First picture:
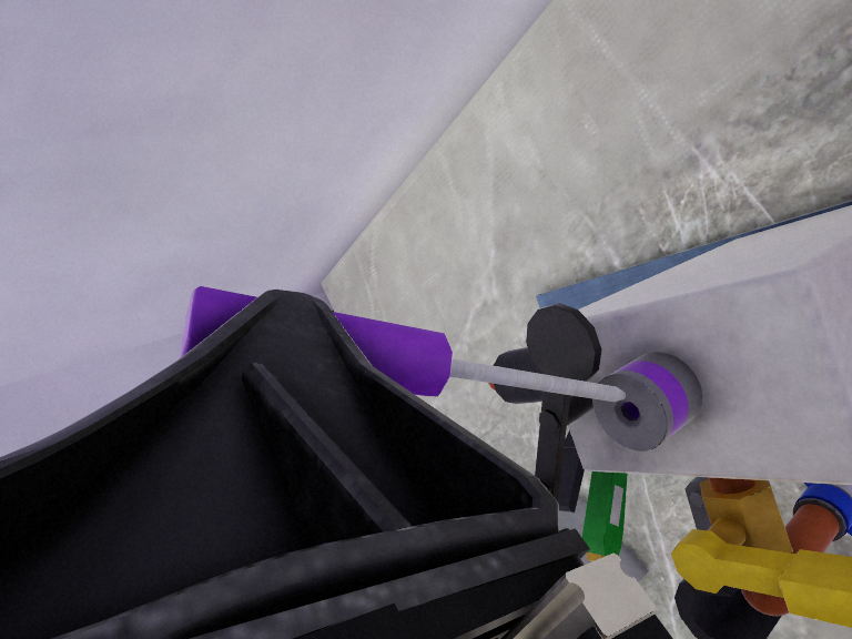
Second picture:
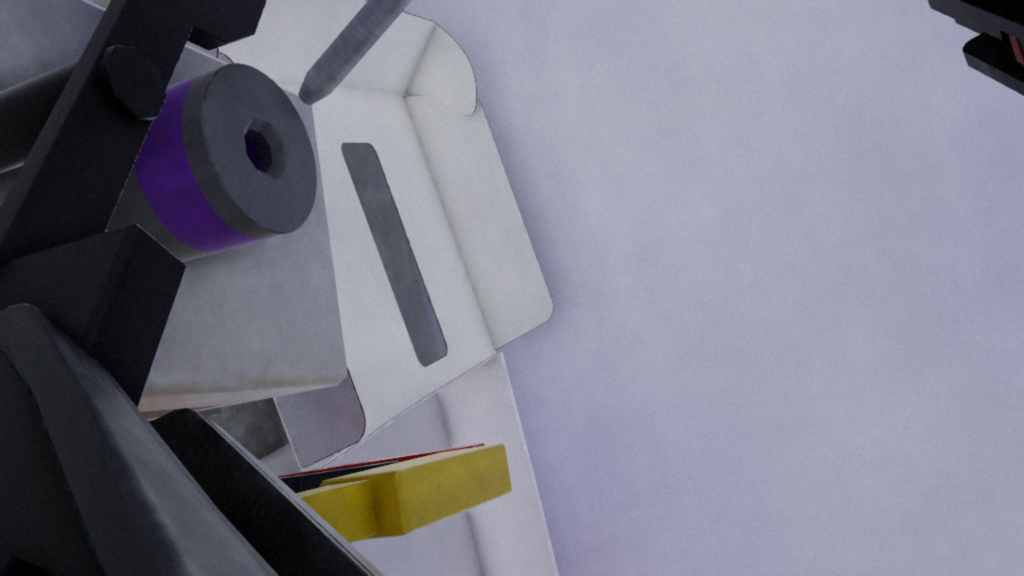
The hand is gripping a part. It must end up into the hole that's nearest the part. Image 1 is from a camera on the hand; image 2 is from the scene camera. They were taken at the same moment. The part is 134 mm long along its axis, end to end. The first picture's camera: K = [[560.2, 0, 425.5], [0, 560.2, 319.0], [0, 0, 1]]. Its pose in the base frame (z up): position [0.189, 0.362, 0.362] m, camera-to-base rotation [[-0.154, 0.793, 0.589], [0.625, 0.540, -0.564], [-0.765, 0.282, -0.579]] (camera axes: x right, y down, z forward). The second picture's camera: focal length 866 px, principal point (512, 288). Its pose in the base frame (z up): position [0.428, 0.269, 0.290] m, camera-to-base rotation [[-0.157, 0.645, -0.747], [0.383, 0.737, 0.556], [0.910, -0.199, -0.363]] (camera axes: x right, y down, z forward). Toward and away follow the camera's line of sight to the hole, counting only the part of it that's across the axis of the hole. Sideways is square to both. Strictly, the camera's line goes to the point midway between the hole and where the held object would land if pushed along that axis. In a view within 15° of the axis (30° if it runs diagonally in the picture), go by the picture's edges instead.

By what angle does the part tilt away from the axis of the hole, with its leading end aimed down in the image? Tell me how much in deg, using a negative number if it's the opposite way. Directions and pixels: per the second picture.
+28
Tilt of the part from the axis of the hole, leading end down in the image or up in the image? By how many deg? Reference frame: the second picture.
Down, 28°
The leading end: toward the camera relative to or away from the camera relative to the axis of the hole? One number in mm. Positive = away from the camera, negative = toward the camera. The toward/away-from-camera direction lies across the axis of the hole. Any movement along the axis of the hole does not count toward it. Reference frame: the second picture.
+7.6
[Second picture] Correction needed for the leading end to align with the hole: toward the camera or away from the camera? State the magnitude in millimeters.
Toward, 7.6 mm
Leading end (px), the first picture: (623, 395)
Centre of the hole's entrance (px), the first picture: (627, 413)
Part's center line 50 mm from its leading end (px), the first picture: (498, 375)
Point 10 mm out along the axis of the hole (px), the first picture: (610, 424)
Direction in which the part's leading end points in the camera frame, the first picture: [0.88, 0.18, 0.45]
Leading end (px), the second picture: (304, 100)
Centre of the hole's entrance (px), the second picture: (265, 148)
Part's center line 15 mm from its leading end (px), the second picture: (361, 33)
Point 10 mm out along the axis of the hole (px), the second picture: (316, 132)
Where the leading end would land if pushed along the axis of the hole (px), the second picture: (277, 109)
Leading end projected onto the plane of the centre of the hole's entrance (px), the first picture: (631, 389)
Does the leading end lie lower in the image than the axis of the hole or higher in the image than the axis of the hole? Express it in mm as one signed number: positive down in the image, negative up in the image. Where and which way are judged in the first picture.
-5.5
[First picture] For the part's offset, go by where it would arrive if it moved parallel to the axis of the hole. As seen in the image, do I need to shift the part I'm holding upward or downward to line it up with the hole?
downward
